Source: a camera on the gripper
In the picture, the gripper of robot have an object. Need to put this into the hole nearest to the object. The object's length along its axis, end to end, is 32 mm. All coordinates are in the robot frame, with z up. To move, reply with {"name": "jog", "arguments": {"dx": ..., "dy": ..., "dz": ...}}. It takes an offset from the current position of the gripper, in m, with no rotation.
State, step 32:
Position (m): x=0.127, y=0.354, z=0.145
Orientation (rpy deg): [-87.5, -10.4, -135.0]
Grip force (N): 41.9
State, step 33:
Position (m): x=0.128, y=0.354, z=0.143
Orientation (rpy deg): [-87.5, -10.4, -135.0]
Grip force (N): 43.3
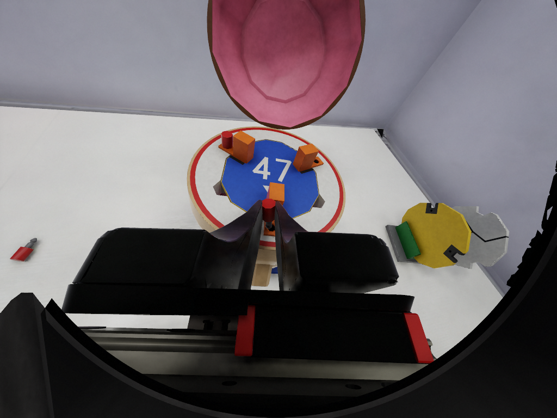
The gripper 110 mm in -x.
{"name": "jog", "arguments": {"dx": -0.110, "dy": 0.000, "dz": 0.000}}
